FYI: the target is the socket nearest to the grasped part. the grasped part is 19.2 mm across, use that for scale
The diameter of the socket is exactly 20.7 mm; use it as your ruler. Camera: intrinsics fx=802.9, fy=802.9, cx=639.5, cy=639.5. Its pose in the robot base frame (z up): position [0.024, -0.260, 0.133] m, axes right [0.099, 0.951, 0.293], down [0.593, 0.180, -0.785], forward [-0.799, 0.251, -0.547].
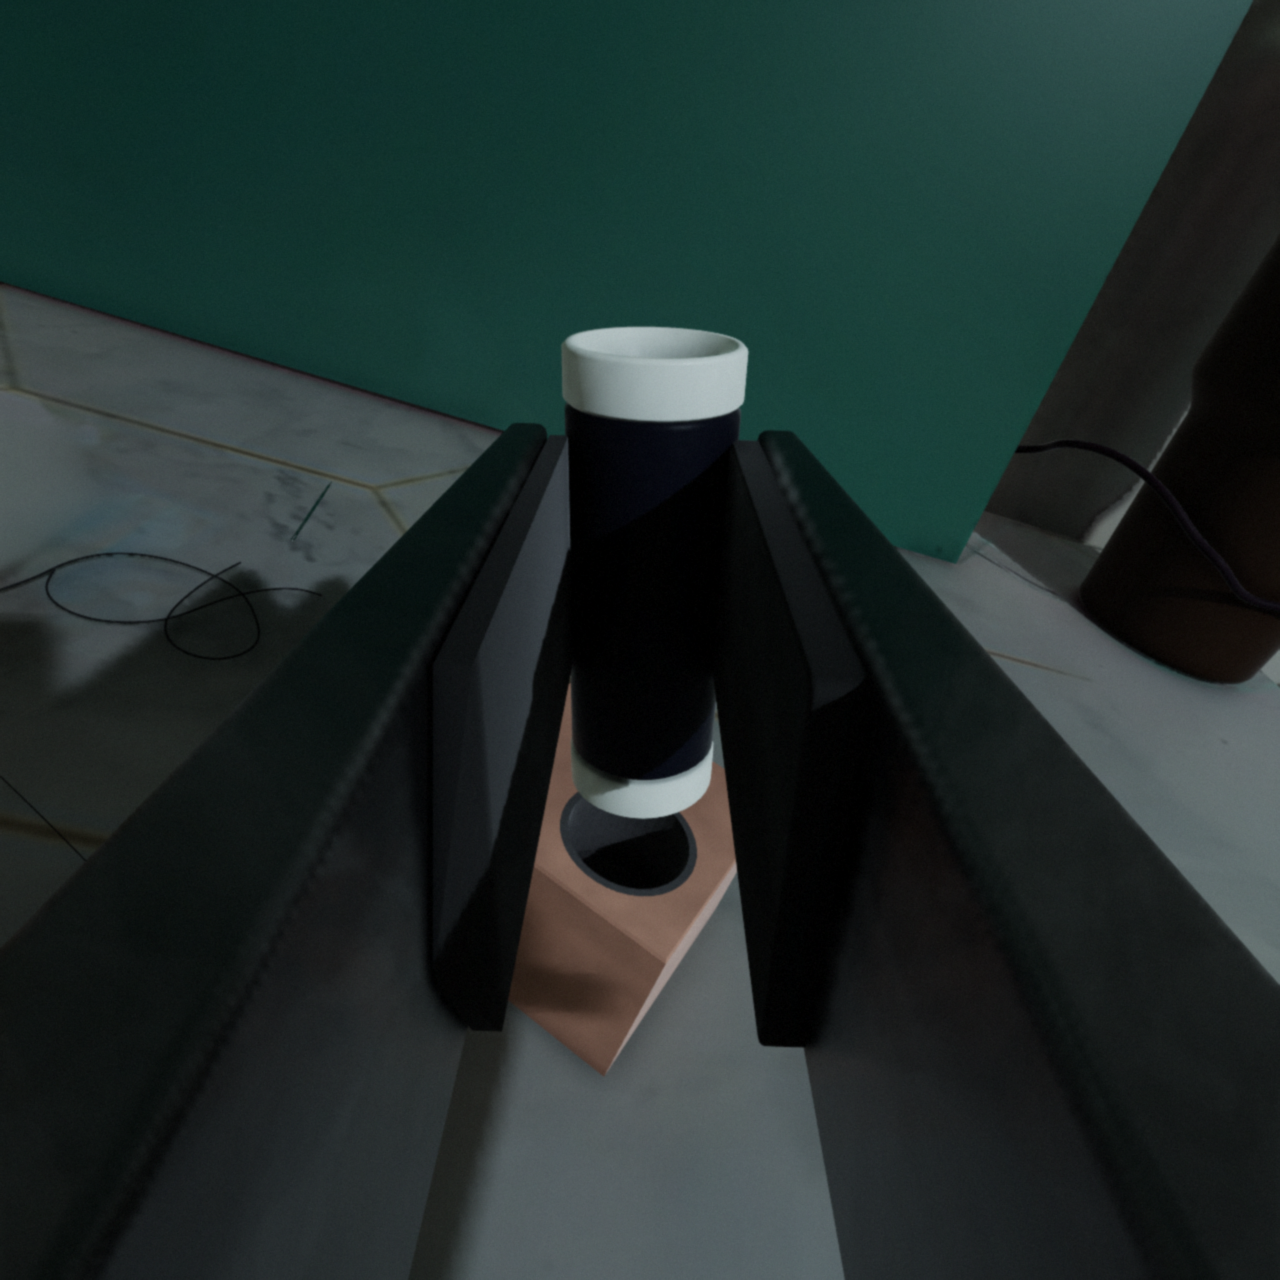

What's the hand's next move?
Swing the grasped part's top 16° to the right, pivoting on its bottom. Shift the grasped part 2.1 mm to the right and 10.2 mm away from the viewer. Then slide it straight in.

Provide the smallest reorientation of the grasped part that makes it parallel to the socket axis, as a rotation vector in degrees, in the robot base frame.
[-15, 6, 0]

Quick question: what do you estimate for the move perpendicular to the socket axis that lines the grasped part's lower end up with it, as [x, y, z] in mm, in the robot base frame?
[-8.6, 5.9, 0.0]

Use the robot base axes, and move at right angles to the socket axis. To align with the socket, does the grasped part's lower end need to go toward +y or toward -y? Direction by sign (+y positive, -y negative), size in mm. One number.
5.9

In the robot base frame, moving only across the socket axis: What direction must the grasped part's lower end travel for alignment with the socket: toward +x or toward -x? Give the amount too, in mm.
8.6 mm -x

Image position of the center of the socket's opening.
[629, 835]

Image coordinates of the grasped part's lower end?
[641, 772]

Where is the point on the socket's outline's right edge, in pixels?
[687, 861]

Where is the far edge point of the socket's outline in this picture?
[646, 795]

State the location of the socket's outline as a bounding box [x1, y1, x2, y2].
[568, 788, 689, 888]

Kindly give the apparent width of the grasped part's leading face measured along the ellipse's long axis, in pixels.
139

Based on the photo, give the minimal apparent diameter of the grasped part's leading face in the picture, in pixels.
90

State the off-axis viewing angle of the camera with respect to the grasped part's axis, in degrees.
50

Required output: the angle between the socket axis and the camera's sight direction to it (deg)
44

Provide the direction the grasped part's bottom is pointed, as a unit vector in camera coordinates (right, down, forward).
[-0.02, 0.86, 0.50]

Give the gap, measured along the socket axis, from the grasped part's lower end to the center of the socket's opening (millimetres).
22.6

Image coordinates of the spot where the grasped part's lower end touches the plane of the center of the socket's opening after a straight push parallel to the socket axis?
[597, 874]

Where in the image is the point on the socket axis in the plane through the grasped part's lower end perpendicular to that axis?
[672, 736]

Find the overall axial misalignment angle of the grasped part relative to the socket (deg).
16
